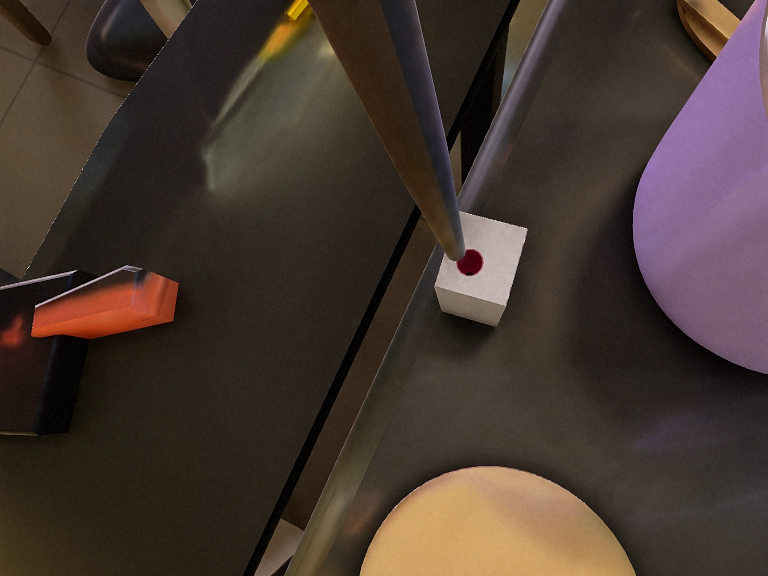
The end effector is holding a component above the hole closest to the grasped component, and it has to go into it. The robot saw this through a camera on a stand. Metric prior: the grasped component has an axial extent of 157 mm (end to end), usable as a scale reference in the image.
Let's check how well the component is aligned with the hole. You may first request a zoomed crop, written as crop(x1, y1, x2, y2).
crop(400, 220, 520, 340)
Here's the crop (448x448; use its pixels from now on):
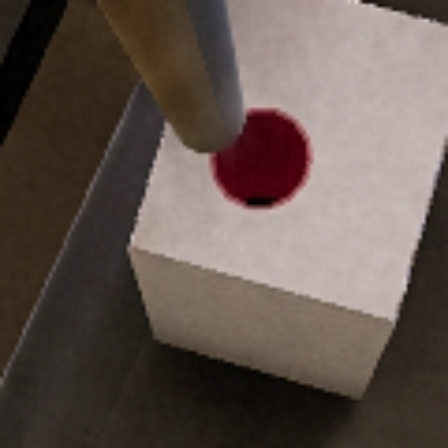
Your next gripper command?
Swing the component's back end 4 degrees right, pivoting on its lower end. Move the component 3 mm right and 3 mm up in the image. Then guide it straight in.
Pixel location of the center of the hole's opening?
[261, 158]
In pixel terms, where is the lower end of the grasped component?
[210, 121]
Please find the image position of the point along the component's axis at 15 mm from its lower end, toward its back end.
[183, 45]
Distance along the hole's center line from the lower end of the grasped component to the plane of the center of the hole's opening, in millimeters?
Unclear when looking along the axis: probably 11 to 26 mm. A look from the side would settle it.
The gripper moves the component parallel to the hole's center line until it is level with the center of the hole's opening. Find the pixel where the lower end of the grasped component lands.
[216, 208]
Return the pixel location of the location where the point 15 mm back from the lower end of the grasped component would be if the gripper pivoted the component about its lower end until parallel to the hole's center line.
[205, 44]
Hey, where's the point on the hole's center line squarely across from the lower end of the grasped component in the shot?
[263, 61]
